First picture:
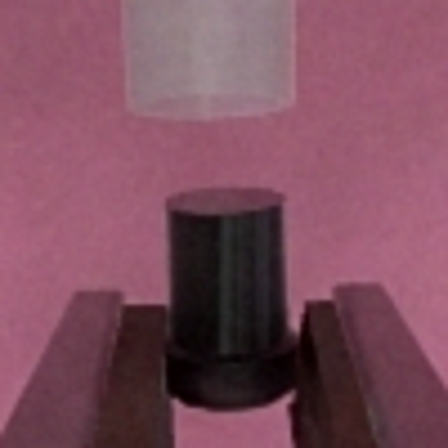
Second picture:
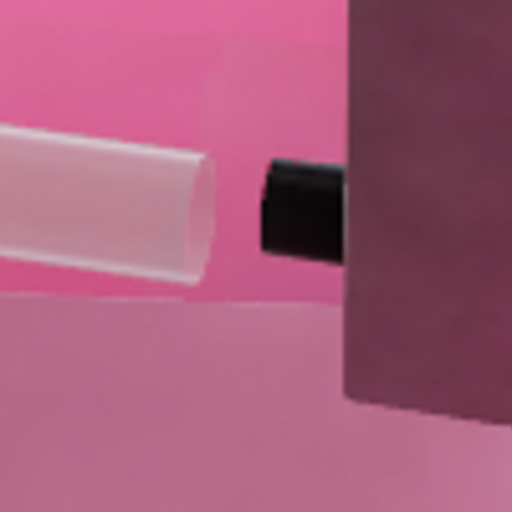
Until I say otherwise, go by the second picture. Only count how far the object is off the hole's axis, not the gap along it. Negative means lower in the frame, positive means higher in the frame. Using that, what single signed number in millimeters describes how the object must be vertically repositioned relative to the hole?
-2 mm
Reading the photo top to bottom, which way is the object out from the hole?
Toward the top
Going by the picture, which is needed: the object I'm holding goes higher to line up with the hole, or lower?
lower
